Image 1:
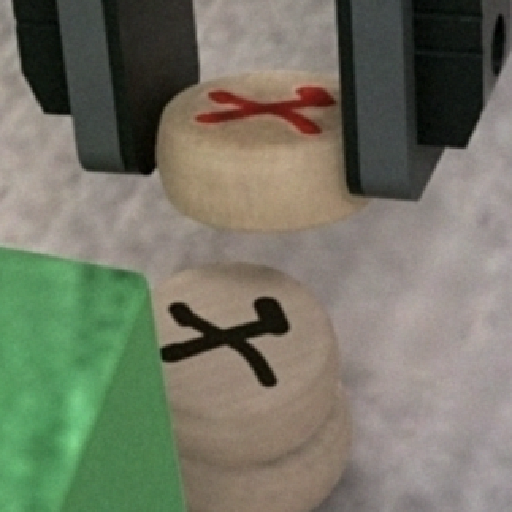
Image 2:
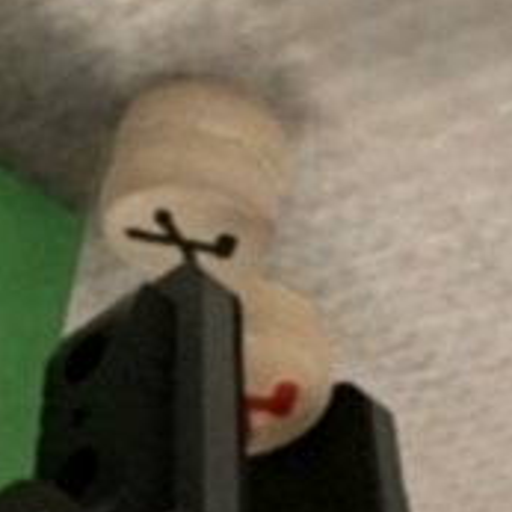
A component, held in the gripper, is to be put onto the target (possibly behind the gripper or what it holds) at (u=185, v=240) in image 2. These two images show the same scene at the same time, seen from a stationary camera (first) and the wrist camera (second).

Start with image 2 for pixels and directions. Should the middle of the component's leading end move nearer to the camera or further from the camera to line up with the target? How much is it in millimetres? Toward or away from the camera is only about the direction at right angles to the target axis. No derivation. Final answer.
Further, 2.4 mm
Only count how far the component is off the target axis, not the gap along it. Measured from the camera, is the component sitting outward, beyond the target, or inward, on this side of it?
Inward
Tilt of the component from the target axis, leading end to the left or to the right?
Left
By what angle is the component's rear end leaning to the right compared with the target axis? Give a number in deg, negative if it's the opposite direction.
9
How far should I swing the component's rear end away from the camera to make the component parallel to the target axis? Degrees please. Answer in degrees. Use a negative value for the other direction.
18
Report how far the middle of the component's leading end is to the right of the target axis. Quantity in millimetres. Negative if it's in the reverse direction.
7.9
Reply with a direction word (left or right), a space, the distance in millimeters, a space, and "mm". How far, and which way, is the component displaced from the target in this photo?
right 7.9 mm
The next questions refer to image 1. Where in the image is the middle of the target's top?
[227, 332]
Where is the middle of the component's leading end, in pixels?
[273, 191]
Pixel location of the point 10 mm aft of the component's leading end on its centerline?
[269, 106]
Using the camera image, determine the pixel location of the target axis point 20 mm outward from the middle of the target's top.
[215, 205]
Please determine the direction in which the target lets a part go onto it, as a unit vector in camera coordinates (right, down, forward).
[0.11, 0.74, 0.66]
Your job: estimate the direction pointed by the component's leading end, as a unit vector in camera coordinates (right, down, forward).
[0.08, 0.93, 0.36]
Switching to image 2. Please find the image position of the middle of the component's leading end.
[232, 342]
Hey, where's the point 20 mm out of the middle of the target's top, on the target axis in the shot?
[167, 369]
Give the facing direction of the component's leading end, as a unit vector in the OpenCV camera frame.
[-0.07, -0.71, 0.70]
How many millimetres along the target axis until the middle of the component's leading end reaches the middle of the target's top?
16.1 mm
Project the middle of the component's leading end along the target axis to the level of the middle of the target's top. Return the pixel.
[243, 238]
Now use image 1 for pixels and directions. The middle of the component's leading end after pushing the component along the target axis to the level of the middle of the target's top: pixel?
[280, 293]
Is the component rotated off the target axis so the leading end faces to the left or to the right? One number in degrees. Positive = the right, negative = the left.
-2
